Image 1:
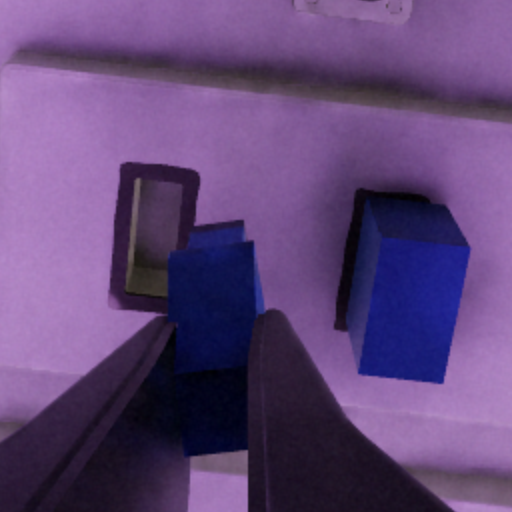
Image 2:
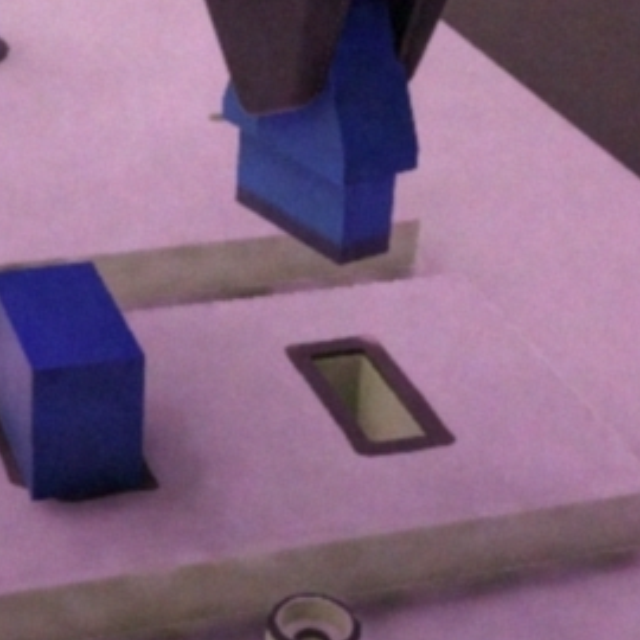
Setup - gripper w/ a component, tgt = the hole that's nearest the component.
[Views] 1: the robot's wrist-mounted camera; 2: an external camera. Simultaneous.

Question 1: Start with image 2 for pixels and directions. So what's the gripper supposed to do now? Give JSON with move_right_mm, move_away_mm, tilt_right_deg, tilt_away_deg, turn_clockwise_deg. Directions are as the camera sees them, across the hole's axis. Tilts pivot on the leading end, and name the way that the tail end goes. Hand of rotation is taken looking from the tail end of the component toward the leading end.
{"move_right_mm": 8.2, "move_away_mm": 10.2, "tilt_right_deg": 1, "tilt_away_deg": -2, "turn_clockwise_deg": 16}

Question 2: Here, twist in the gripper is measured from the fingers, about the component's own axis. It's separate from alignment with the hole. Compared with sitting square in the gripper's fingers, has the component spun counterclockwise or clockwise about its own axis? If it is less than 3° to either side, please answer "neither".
Counterclockwise
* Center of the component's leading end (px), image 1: [229, 289]
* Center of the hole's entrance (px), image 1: [153, 240]
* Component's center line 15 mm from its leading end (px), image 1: [224, 353]
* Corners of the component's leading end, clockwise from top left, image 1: [190, 226], [244, 219], [265, 350], [214, 356]
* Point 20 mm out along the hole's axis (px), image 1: [137, 297]
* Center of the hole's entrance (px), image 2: [367, 392]
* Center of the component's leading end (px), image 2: [309, 225]
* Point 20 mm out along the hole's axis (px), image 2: [384, 243]
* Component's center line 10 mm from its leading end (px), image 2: [316, 138]
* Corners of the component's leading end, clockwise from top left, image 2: [234, 200], [283, 188], [389, 251], [339, 265]
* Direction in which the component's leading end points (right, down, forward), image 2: [-0.02, 0.91, 0.41]
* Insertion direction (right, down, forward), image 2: [-0.03, 0.90, 0.44]
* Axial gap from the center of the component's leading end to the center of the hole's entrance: 0.027 m
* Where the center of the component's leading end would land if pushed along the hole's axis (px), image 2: [290, 432]
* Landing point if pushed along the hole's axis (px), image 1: [234, 215]

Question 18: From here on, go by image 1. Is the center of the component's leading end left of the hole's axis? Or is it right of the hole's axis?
Right

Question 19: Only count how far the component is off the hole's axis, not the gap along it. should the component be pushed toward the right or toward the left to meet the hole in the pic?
toward the left
